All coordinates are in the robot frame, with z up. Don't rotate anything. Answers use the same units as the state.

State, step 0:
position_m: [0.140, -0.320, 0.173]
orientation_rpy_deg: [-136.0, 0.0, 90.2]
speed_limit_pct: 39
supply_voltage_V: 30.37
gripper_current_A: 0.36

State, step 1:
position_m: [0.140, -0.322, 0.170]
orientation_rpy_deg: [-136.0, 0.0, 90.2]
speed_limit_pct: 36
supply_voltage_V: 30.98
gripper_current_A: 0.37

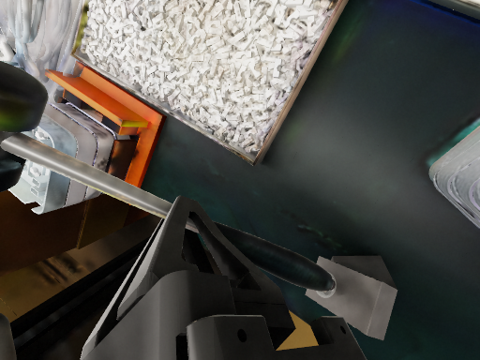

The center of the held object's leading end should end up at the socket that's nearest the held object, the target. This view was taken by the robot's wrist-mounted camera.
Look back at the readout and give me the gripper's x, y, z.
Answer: [0.140, -0.322, 0.170]
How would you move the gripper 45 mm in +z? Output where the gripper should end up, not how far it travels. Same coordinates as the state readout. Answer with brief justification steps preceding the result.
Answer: Now at [0.140, -0.322, 0.170]
Move by [0.000, 0.000, 0.045]
x: 0.140 + 0.000 = 0.140
y: -0.322 + 0.000 = -0.322
z: 0.170 + 0.045 = 0.215
Final answer: [0.140, -0.322, 0.215]
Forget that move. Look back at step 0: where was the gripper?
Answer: [0.140, -0.320, 0.173]
